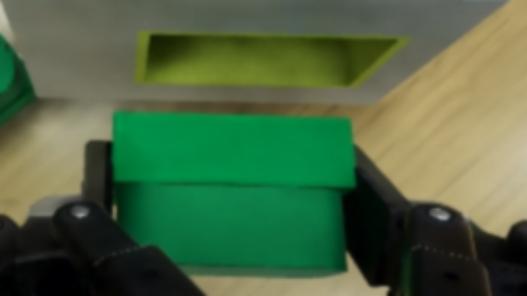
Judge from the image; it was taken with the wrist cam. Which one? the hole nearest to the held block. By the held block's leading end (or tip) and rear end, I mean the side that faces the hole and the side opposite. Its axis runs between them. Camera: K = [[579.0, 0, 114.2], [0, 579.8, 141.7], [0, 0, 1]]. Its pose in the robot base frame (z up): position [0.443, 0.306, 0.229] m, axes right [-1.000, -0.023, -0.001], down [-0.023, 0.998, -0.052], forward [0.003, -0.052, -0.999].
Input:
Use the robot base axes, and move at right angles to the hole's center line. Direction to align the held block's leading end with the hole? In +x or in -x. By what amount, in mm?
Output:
-x, 11.7 mm
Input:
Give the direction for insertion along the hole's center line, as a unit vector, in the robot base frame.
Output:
[0.00, -0.98, -0.22]
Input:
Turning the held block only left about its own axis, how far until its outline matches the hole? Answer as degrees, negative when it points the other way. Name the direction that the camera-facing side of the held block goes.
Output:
0
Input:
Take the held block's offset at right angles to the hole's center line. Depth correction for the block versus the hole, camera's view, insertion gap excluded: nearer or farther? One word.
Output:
farther
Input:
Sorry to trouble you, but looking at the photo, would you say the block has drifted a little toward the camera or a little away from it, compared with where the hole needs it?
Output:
toward
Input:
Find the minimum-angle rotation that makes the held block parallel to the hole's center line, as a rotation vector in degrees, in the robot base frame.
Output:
[-2, 0, 0]
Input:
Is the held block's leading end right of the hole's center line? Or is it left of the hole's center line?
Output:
left
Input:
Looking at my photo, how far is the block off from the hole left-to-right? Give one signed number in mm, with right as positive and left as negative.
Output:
-11.4 mm
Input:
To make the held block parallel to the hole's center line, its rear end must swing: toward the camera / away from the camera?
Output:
away
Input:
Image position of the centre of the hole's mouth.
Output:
(258,62)
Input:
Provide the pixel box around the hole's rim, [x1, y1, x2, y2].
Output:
[143, 33, 399, 86]
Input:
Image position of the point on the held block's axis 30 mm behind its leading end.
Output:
(225,237)
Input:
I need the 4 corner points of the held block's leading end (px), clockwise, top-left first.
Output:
(113,111), (352,117), (312,151), (112,146)
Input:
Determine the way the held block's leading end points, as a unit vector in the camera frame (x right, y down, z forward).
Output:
[0.03, -0.95, 0.31]
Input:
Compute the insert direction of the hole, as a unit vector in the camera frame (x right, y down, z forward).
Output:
[0.02, -0.96, 0.27]
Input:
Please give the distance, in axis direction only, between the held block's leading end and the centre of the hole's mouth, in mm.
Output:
22.2 mm
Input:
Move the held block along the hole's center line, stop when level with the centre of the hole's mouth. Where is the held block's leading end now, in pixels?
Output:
(219,61)
